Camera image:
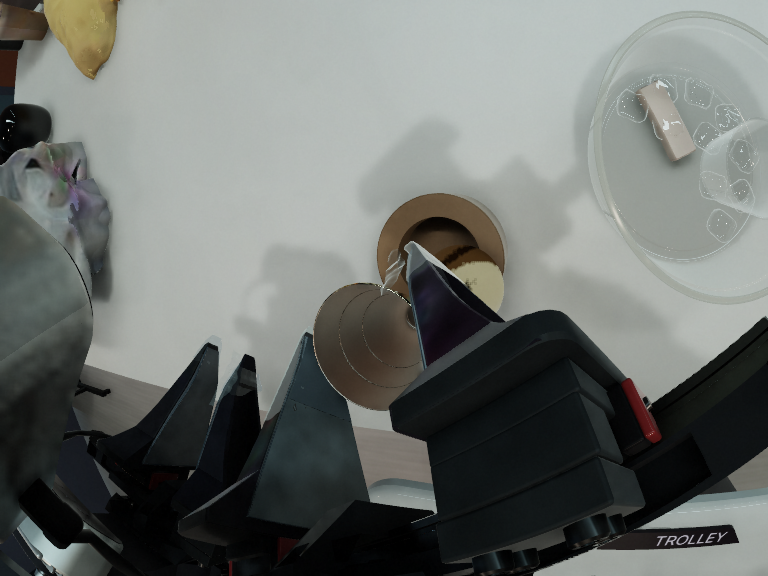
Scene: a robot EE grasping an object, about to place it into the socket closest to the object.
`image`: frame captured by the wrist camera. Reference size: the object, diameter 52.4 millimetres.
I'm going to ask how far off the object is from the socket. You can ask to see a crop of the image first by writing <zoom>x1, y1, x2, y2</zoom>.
<zoom>270, 150, 610, 490</zoom>
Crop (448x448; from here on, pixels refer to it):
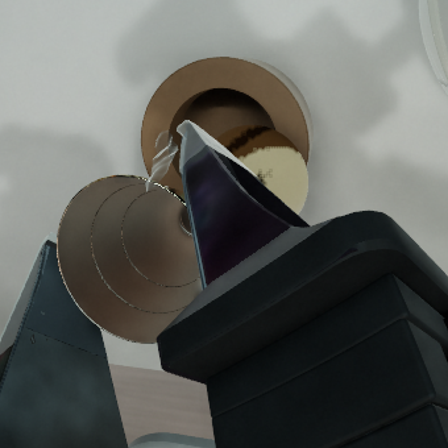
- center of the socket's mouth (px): (221, 144)
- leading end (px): (252, 181)
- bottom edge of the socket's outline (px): (219, 199)
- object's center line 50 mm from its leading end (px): (220, 202)
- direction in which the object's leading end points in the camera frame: [0.42, -0.16, 0.89]
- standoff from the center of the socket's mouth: 2.9 mm
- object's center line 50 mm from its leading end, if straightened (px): (230, 212)
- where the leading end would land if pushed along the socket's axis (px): (253, 179)

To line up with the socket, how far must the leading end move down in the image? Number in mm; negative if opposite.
-15.6

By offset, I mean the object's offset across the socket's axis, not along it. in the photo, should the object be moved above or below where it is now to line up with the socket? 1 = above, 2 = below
1

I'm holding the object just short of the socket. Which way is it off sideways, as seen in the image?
Right.

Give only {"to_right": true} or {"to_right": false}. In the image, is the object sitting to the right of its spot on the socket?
{"to_right": true}

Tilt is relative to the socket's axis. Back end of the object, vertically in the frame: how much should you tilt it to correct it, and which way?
4°, down

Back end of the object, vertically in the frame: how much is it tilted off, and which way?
4°, up

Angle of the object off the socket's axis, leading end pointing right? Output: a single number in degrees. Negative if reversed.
+4

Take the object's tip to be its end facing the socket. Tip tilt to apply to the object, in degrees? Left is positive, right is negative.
+4°
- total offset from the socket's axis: 22.3 mm
